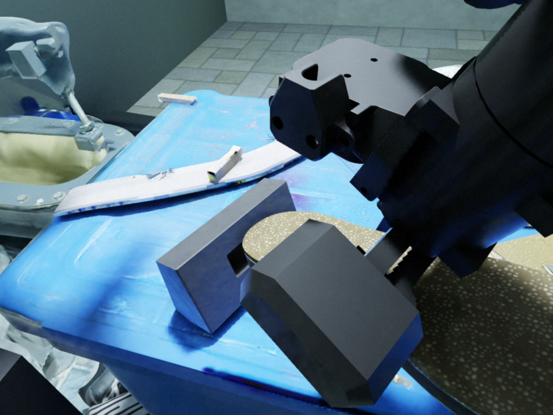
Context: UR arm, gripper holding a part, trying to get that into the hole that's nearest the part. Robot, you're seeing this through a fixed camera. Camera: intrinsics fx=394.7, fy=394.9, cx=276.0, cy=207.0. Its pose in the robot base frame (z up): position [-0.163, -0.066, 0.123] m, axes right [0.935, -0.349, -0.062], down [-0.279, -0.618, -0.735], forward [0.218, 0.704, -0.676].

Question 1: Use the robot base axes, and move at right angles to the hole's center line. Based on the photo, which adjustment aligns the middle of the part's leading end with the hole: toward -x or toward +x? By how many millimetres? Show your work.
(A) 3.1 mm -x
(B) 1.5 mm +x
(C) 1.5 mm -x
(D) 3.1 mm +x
Move toward the bottom of the picture ≈ 10.2 mm, along [-0.54, -0.56, -0.63]
Move away from the viewer ≈ 3.4 mm, along [0.70, 0.11, -0.70]
x: 10.2 × -0.54 + 3.4 × 0.7 = -3.1 mm
=> A

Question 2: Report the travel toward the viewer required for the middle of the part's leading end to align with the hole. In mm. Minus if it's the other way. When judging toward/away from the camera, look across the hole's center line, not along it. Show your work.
Leading end at (258, 231), hole at (257, 244)
Gap along the axis ≈ 1.1 mm
Pushed straight in, it lands at (257, 231)
Its miss has a component of 3.0 px toward the viewer
Scale that way ≈ 0.9 px/mm
Offset = 3.0 / 0.9 = 3.3 mm
=> -3.3

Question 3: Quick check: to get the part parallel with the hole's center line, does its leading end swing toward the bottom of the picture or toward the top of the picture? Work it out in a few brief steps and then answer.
Leading end at (258, 231)
50 mm back along its center line: (303, 252)
If it were straight, that would be at (305, 244)
The difference has a component of 8.8 px toward the bottom of the picture
At about 1.42 px/mm, that's 8.8 / 1.42 = 6.2 mm
Its back end leans asin(6.2 / 50) = 7° that way, so its leading end points toward the top of the picture
=> Down

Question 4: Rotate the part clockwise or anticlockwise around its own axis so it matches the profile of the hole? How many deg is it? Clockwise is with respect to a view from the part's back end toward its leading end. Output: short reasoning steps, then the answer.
Across its leading end, its midline runs from (249, 238) to (267, 225)
Matched to the hole, that would run from (249, 238) to (267, 224)
So it's rolled about 1° clockwise
=> Anticlockwise, 1°

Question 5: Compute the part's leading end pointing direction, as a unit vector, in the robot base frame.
[-0.41, 0.88, -0.24]

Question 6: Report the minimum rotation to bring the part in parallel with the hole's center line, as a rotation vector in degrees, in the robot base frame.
[-6, -2, 4]

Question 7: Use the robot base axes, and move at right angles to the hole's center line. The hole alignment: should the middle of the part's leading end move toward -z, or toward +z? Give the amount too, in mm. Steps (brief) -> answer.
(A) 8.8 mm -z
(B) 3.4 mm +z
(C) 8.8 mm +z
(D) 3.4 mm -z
Move toward the bottom of the picture ≈ 10.2 mm, along [-0.54, -0.56, -0.63]
Move away from the viewer ≈ 3.4 mm, along [0.70, 0.11, -0.70]
z: 10.2 × -0.63 + 3.4 × -0.7 = -8.8 mm
=> A

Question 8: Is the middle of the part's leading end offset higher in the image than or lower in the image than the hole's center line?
Higher

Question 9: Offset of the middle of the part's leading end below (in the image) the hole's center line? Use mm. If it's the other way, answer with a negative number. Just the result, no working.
-10.2

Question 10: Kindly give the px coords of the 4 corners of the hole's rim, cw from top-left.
(226, 255), (275, 213), (284, 235), (237, 278)

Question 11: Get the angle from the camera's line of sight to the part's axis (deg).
45°

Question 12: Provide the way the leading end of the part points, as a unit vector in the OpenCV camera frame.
[-0.68, -0.26, 0.69]
